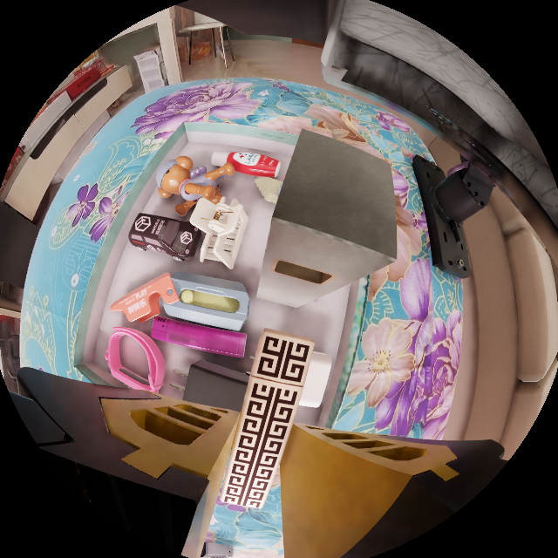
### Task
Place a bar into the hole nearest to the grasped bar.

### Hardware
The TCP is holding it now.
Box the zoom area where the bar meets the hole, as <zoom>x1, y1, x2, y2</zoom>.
<zoom>140, 180, 440, 480</zoom>
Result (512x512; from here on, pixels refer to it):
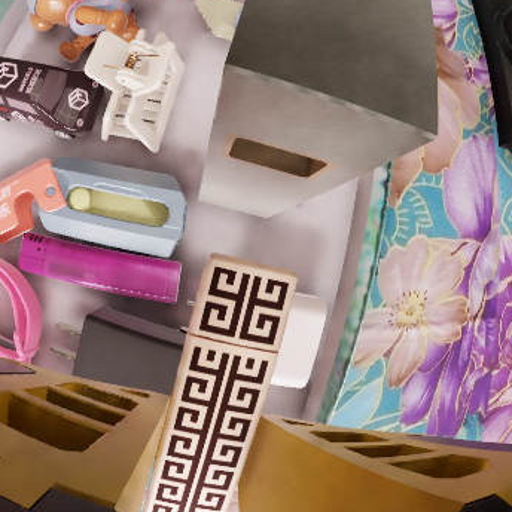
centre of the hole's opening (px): (275, 159)
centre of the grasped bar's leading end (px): (252, 261)
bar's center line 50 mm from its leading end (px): (197, 464)
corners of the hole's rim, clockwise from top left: (236, 136), (330, 163), (306, 178), (227, 156)
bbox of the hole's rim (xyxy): [227, 136, 330, 178]
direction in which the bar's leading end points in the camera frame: [0.24, -0.94, 0.25]
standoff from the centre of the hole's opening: 23.8 mm
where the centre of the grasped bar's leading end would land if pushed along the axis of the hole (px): (277, 154)
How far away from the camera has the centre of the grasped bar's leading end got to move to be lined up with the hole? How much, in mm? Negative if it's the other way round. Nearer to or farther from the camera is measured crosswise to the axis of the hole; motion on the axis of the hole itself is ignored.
3.8
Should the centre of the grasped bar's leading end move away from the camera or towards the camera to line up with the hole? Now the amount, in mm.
away, 3.8 mm
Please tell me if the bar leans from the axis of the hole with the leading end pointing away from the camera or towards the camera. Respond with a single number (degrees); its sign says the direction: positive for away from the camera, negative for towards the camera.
0
